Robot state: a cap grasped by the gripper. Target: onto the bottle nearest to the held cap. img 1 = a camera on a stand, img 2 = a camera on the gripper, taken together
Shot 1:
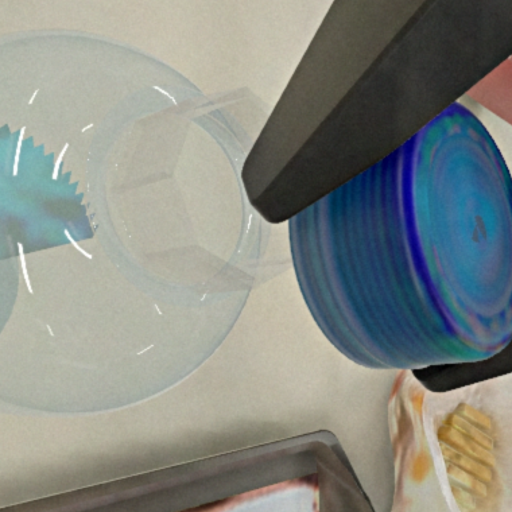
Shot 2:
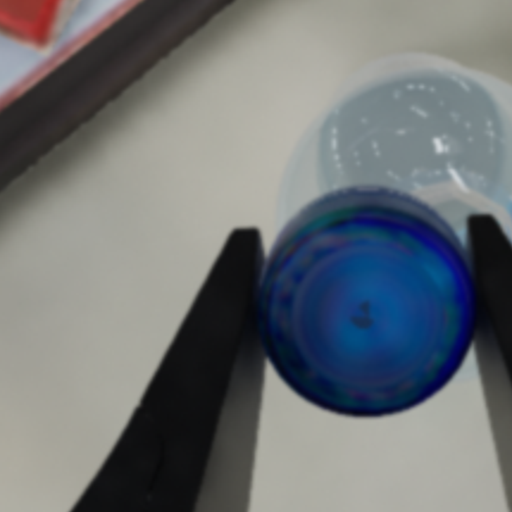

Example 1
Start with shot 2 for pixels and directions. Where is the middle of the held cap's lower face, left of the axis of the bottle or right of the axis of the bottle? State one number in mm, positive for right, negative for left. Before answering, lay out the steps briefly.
Leading end at (367, 284), bottle at (448, 269)
Gap along the axis ≈ 11.8 mm
Pushed straight on, it lands at (368, 266)
Its miss has a component of 79.7 px left
Scale that way ≈ 5.89 px/mm
Offset = 79.7 / 5.89 = 13.5 mm
=> -13.5
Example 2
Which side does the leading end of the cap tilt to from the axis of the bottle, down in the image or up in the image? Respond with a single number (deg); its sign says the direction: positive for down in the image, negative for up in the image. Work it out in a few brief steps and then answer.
Leading end at (367, 284)
10 mm back along its center line: (367, 305)
If it were straight, that would be at (366, 301)
The difference has a component of 3.3 px down in the image
At about 6.61 px/mm, that's 3.3 / 6.61 = 0.5 mm
Its tail end leans asin(0.5 / 10) = 3° that way, so its leading end points up in the image
=> -3
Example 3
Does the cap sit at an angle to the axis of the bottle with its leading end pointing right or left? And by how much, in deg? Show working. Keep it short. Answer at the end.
Leading end at (367, 284)
10 mm back along its center line: (367, 305)
If it were straight, that would be at (366, 301)
The difference has a component of 1.1 px right
At about 6.78 px/mm, that's 1.1 / 6.78 = 0.2 mm
Its tail end leans asin(0.2 / 10) = 1° that way, so its leading end points left
=> Left, 1°
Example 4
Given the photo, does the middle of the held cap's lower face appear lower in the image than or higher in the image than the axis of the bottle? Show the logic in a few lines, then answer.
Leading end at (367, 284), bottle at (448, 269)
Gap along the axis ≈ 11.8 mm
Pushed straight on, it lands at (368, 266)
Its miss has a component of 3.5 px up in the image
Scale that way ≈ 5.78 px/mm
Offset = 3.5 / 5.78 = 0.6 mm
=> Higher
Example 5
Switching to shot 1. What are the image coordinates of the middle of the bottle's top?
(250, 185)
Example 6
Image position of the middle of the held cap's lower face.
(369, 245)
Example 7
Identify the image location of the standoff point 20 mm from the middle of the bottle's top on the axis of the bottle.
(369, 155)
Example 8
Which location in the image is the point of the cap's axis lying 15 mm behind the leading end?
(472, 225)
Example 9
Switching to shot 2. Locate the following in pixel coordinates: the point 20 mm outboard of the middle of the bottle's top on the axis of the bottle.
(457, 301)
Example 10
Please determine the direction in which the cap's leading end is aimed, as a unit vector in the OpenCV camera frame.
[-0.06, -0.16, 0.99]
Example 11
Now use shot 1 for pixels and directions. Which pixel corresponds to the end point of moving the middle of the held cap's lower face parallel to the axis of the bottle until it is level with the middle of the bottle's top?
(305, 255)
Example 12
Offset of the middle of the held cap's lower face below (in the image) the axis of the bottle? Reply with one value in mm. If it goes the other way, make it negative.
11.0
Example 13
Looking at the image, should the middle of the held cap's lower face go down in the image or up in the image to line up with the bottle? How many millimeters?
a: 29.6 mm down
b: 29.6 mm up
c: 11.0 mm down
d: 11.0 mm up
d
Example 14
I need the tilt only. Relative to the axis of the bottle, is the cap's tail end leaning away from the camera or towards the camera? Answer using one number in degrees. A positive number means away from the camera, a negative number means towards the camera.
2
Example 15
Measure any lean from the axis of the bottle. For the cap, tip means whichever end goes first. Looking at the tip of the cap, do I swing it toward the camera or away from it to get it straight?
Away
